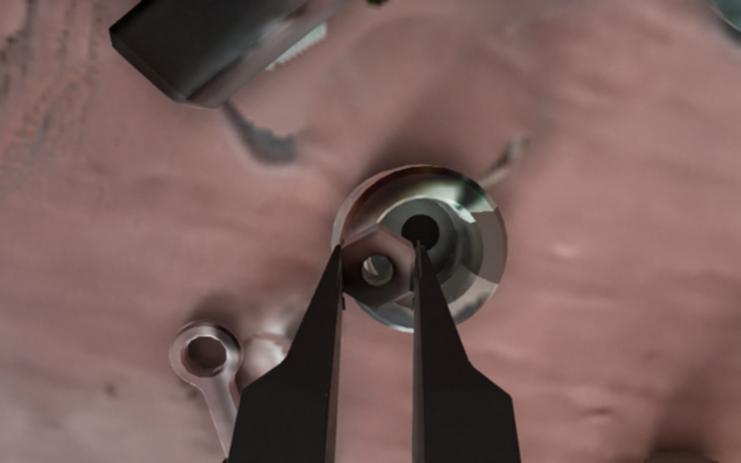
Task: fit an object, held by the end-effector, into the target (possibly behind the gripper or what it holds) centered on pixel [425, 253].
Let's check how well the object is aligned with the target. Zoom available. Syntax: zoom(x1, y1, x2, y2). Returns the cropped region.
zoom(200, 0, 620, 420)
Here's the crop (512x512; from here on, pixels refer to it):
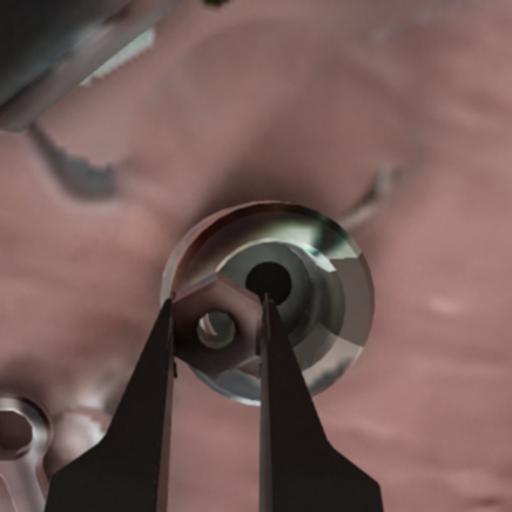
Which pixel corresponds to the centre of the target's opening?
(274, 309)
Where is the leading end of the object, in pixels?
(216, 317)
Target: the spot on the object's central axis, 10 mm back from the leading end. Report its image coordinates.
(216, 331)
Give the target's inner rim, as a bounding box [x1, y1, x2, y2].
[205, 238, 343, 376]
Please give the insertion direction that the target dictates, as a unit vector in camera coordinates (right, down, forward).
[-0.07, -0.17, 0.98]
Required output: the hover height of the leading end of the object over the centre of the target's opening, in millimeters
5 mm
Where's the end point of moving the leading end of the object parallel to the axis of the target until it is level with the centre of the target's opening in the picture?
(213, 310)
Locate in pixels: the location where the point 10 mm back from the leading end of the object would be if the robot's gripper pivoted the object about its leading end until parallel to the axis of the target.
(221, 332)
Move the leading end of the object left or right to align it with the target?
right
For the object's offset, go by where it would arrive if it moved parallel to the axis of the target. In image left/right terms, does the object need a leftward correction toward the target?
No
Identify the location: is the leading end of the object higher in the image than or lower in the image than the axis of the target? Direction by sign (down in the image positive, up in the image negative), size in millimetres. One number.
0
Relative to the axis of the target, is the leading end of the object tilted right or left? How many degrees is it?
right, 5 deg
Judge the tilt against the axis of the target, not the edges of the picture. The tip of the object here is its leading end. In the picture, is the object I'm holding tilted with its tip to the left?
No
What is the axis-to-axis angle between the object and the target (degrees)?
5 deg
